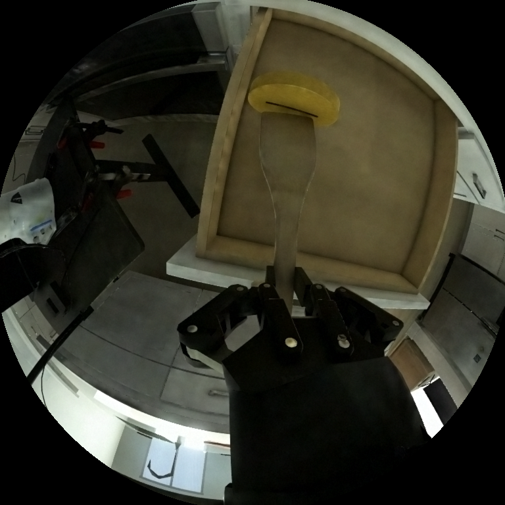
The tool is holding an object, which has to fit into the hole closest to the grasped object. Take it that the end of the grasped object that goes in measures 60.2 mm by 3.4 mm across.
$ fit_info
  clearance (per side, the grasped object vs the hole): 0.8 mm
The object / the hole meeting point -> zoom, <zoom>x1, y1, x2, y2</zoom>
<zoom>150, 50, 380, 280</zoom>
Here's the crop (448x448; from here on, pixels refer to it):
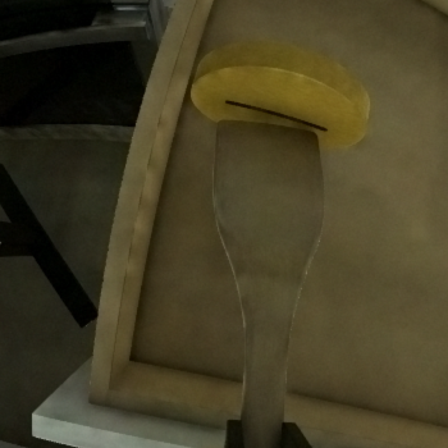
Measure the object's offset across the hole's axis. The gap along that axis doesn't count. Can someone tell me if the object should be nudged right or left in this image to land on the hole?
It should be nudged right.
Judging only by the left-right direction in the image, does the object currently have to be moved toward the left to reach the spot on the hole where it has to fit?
No
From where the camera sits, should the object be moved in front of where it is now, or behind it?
in front
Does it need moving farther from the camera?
No.
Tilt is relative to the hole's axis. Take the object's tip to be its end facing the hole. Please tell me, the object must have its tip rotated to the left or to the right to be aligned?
To the right.
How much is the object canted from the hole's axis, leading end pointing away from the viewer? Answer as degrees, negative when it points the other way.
17
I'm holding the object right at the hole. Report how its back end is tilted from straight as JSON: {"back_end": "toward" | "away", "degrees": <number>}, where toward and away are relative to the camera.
{"back_end": "toward", "degrees": 17}
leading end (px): [268, 124]
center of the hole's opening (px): [277, 114]
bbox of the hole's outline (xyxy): [225, 99, 328, 131]
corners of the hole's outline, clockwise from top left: [225, 99], [328, 129], [325, 131], [225, 103]
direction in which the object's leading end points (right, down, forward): [0.05, -1.00, -0.08]
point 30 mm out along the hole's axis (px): [267, 157]
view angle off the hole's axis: 64 degrees
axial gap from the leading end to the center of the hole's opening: 7 mm
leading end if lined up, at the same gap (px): [275, 123]
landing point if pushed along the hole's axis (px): [270, 115]
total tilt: 20 degrees
